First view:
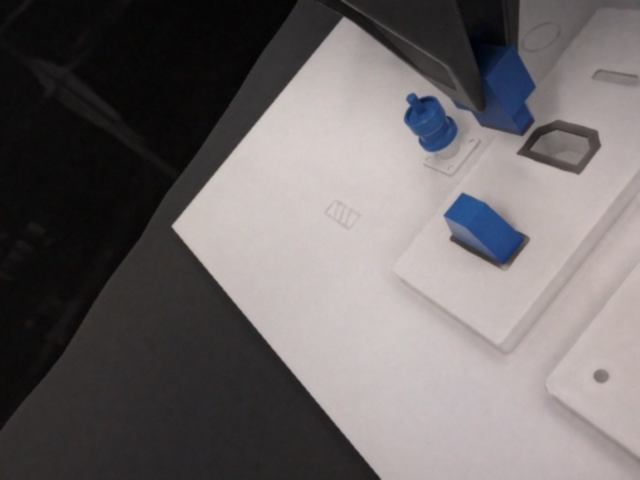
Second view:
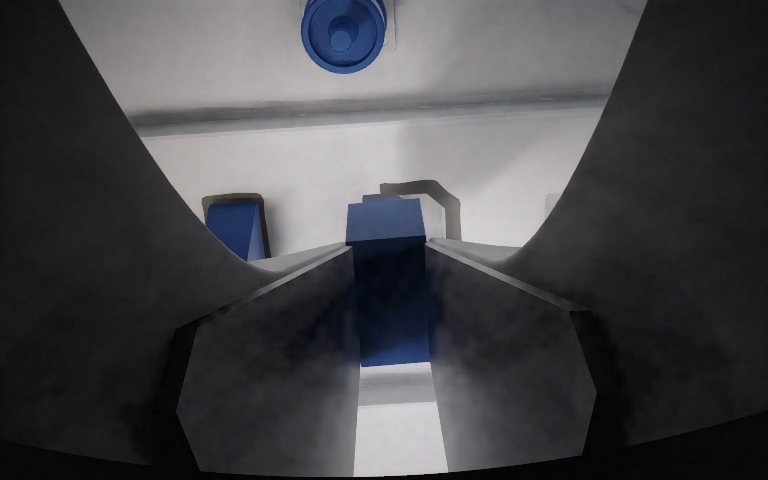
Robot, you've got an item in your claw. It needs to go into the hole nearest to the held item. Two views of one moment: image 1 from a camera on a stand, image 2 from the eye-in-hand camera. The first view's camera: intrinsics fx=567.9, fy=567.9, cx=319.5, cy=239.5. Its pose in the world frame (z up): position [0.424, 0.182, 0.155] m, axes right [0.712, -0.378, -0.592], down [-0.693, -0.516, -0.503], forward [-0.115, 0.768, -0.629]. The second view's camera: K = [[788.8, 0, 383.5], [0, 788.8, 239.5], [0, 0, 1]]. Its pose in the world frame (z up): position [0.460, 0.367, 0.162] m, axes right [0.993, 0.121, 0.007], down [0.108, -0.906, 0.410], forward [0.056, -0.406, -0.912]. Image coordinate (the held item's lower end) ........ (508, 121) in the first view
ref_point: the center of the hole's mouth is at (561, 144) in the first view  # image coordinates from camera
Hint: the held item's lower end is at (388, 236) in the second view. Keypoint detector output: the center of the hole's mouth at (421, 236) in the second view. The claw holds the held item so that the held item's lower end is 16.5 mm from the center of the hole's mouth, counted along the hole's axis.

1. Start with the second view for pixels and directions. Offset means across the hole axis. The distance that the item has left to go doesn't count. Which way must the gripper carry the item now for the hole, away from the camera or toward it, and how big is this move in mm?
Away from the camera, 7.8 mm.
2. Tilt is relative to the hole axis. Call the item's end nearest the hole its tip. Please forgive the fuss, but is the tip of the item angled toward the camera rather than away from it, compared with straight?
No
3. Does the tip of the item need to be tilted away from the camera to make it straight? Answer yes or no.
no
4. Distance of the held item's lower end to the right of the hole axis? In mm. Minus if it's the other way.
-6.3
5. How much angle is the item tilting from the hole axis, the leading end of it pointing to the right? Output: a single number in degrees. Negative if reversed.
-1
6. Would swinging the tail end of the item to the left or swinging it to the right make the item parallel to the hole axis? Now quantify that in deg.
left, 1°
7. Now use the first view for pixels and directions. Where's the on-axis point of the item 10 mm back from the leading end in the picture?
(495, 98)
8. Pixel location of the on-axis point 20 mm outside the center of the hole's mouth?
(538, 102)
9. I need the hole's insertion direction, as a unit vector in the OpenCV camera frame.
[0.59, 0.50, 0.63]
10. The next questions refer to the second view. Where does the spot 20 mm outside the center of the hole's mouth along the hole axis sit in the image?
(427, 281)
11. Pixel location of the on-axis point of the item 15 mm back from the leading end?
(390, 271)
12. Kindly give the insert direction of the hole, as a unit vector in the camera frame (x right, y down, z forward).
[-0.01, -0.41, 0.91]
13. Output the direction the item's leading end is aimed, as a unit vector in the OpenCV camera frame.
[-0.01, -0.38, 0.93]
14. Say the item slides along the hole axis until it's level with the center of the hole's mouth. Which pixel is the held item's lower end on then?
(387, 203)
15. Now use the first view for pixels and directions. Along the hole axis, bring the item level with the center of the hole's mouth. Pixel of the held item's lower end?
(528, 154)
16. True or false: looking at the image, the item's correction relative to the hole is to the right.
True
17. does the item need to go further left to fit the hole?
no
